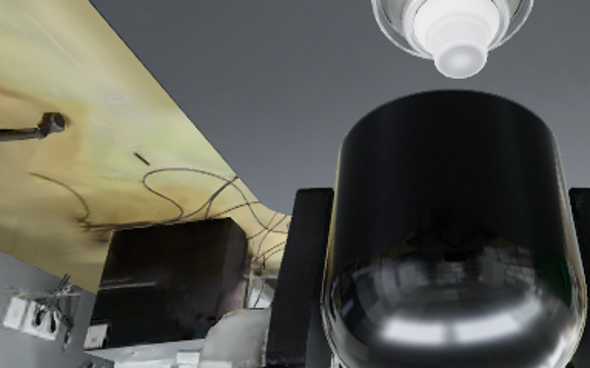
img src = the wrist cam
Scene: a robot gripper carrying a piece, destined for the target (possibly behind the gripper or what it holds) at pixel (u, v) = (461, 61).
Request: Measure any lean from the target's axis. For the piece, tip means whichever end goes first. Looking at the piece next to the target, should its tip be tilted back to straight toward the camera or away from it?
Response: Its tip should be tilted back toward the camera.
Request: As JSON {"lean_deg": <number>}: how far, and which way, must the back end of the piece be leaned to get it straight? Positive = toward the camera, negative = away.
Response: {"lean_deg": -7}
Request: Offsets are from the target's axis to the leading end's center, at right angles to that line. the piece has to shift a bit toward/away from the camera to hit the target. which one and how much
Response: away, 4 mm
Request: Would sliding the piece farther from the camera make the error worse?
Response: No
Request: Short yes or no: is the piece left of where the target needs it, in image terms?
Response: Yes
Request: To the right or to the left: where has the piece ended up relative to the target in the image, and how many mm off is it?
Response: To the left, 6 mm
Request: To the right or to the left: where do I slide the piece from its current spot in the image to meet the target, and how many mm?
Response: To the right, 6 mm
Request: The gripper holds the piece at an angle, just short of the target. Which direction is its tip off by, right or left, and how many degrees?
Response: Right, 3 degrees
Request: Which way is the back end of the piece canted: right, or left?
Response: It's canted left.
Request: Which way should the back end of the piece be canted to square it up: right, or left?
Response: It should be canted right.
